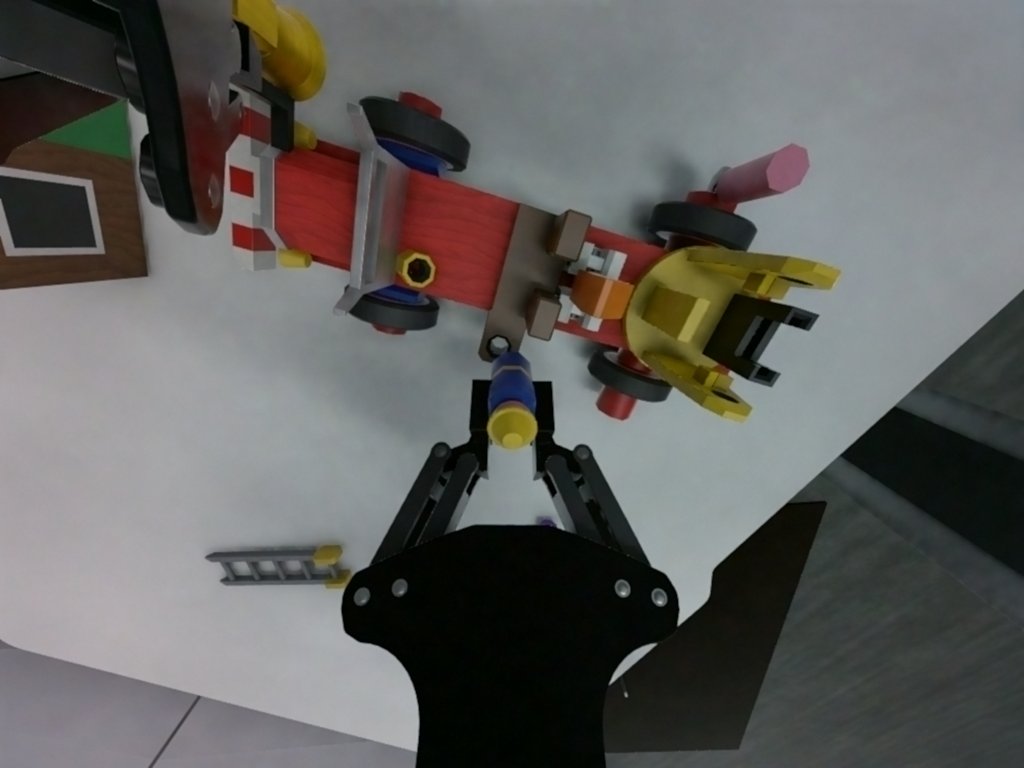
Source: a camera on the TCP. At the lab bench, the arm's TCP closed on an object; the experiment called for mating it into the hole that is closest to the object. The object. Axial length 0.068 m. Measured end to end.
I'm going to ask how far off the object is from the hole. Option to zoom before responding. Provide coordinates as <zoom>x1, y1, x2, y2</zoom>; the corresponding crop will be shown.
<zoom>470, 320, 570, 420</zoom>
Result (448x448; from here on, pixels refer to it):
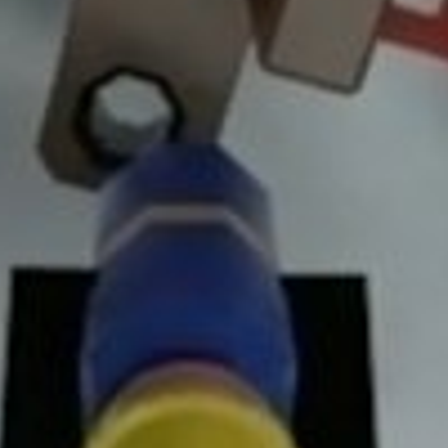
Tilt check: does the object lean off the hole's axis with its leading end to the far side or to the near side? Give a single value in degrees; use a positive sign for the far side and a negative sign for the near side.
-3
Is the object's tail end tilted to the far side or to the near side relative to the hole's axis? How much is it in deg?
Far side, 3°
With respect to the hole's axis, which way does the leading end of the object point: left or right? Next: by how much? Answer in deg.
Left, 1°
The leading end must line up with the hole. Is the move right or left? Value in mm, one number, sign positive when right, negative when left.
-6
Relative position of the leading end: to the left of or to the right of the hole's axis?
Right
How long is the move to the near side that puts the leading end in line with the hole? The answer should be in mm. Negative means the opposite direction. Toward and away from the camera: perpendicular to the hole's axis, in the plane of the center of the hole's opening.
2
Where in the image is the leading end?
(183,159)
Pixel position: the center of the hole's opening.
(128,123)
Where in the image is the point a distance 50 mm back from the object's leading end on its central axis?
(188,403)
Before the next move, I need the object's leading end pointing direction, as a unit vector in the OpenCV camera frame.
[-0.01, -0.44, 0.90]
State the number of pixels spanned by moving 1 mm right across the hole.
9.3
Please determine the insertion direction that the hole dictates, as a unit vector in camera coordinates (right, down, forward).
[0.01, -0.39, 0.92]
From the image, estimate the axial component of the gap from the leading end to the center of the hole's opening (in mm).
4 mm
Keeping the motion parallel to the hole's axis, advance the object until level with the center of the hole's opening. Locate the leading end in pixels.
(184,147)
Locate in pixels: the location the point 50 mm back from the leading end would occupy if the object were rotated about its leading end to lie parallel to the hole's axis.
(174,368)
